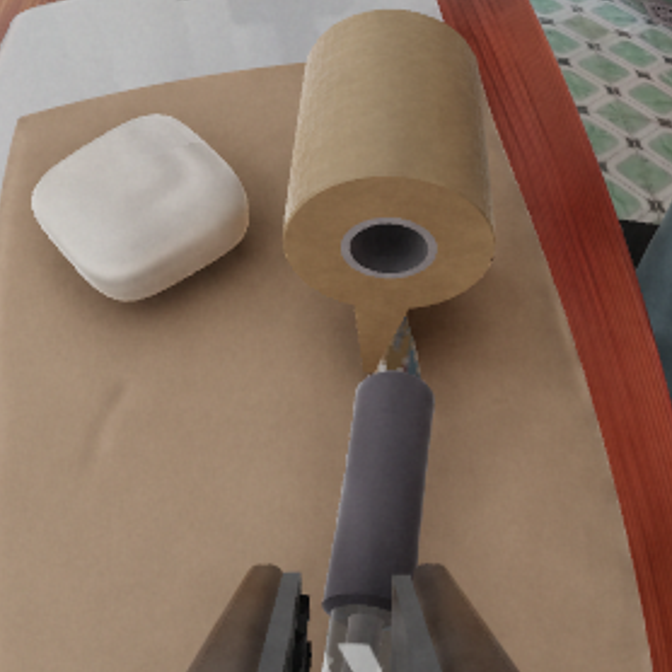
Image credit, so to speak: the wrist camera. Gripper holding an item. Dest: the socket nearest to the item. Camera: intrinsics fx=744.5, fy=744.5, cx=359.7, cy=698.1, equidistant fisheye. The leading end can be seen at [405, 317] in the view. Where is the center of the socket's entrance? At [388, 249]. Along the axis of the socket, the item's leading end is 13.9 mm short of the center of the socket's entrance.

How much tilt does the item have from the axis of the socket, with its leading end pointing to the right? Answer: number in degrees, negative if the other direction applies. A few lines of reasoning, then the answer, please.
Leading end at [405, 317]
50 mm back along its center line: [369, 595]
If it were straight, that would be at [401, 610]
The difference has a component of 32.2 px to the left
At about 7.36 px/mm, that's 32.2 / 7.36 = 4.4 mm
Its tail end leans asin(4.4 / 50) = 5° that way, so its leading end points to the right
Answer: 5
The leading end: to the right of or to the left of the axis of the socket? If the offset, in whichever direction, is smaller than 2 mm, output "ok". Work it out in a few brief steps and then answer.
Leading end at [405, 317], socket at [388, 249]
Gap along the axis ≈ 13.9 mm
Pushed straight in, it lands at [406, 256]
Its miss has a component of 17.4 px to the right
Scale that way ≈ 5.89 px/mm
Offset = 17.4 / 5.89 = 3.0 mm
Answer: Right
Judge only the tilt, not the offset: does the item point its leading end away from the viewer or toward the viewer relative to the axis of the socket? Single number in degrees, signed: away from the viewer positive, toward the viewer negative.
7
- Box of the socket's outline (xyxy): [349, 223, 428, 273]
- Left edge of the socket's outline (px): [349, 249]
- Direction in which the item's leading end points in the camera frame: [0.12, -0.96, 0.24]
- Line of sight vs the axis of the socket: 48°
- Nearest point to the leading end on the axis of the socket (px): [387, 310]
